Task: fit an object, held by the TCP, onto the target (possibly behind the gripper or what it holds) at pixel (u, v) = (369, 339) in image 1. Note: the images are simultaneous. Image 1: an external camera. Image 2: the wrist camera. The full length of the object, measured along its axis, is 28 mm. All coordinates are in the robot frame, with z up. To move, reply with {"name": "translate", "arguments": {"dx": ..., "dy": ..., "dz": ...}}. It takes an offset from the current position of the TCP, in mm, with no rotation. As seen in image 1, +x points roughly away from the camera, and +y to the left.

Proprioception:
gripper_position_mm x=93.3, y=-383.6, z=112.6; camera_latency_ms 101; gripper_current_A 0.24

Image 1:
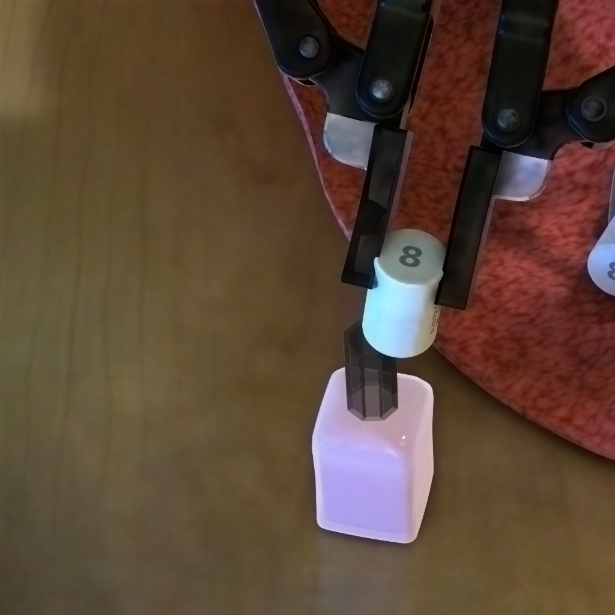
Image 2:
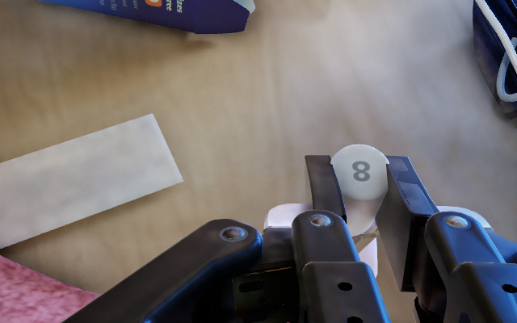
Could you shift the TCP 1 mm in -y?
{"name": "translate", "arguments": {"dx": 0.0, "dy": -1.0, "dz": 0.0}}
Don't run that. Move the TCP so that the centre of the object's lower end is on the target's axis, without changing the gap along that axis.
{"name": "translate", "arguments": {"dx": 2.3, "dy": 7.1, "dz": 0.0}}
